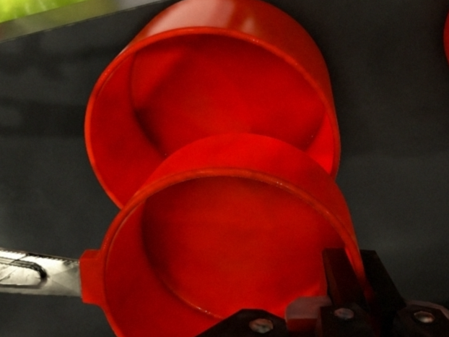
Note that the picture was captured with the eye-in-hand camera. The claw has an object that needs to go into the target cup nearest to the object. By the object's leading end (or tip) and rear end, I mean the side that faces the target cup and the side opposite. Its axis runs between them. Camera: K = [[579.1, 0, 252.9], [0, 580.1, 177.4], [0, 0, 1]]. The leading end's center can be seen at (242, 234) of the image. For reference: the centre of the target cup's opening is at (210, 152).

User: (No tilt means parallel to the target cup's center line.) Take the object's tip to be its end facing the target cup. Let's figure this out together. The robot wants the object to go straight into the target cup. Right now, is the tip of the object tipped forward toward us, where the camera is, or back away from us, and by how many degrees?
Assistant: Back away from us, 10 degrees.
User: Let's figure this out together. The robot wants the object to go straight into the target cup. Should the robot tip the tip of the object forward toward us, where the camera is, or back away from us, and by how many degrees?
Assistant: Forward toward us, 10 degrees.
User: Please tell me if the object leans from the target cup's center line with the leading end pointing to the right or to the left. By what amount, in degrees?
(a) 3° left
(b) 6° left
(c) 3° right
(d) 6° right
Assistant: c
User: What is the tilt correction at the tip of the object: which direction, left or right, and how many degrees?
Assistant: Left, 3°
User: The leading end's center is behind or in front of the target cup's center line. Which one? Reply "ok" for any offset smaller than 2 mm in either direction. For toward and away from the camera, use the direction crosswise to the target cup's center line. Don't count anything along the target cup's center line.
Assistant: behind
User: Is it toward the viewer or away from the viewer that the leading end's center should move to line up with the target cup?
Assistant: toward
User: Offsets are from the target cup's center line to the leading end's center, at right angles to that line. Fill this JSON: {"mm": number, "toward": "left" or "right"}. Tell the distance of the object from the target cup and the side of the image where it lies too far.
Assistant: {"mm": 16.4, "toward": "right"}
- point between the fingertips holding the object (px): (346, 278)
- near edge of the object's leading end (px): (267, 135)
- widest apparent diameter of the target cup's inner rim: 246 px
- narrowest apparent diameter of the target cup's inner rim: 207 px
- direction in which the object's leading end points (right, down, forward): [0.09, -0.38, 0.92]
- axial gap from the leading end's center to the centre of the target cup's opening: 23.1 mm
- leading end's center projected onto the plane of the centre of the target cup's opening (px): (249, 193)
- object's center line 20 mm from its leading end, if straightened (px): (236, 277)
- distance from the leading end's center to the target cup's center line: 21.1 mm
